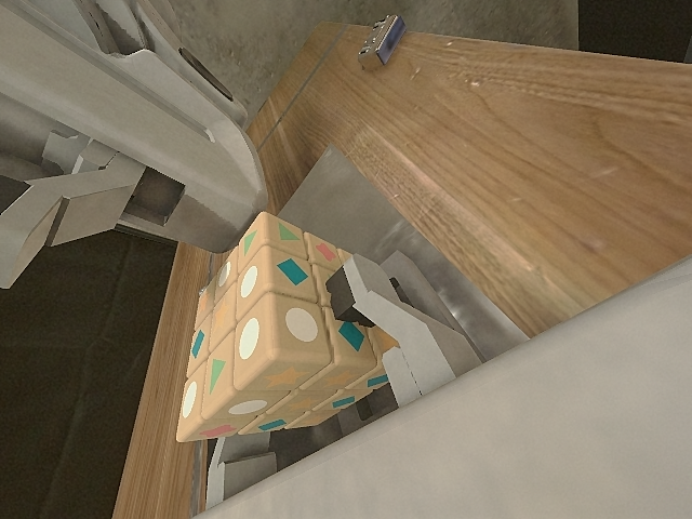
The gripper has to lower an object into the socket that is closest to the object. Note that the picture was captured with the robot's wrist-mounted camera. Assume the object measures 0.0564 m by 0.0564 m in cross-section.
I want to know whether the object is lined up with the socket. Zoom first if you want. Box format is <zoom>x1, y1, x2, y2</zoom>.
<zoom>220, 149, 590, 519</zoom>
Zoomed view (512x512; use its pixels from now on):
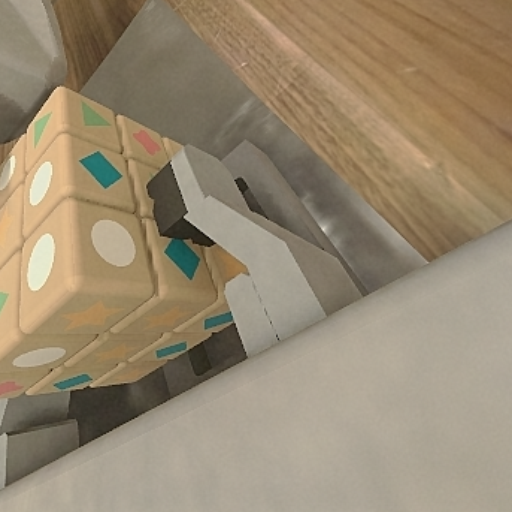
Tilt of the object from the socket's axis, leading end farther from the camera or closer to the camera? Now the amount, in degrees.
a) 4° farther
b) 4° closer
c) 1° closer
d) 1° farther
b
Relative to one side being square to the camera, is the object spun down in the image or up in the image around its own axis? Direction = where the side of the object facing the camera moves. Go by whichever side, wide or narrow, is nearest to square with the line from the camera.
Up
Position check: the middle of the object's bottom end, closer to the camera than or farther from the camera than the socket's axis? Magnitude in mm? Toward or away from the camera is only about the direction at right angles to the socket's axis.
2.8 mm closer
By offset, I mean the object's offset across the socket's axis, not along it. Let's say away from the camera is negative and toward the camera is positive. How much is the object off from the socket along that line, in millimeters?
+2.8 mm
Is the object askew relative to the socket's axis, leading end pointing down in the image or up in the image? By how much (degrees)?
1° up
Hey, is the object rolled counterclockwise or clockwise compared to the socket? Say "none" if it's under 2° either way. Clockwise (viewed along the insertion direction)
Clockwise
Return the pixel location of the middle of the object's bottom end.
[169, 260]
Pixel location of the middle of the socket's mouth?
[219, 269]
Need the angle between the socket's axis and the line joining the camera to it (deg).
35
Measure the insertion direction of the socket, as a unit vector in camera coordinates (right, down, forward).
[0.66, 0.35, 0.67]
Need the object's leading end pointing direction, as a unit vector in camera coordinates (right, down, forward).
[0.71, 0.33, 0.63]
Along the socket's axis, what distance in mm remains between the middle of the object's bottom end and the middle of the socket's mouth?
34.7 mm
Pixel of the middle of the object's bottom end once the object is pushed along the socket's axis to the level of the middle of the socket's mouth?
[225, 272]
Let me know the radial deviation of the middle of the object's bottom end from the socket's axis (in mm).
2.9
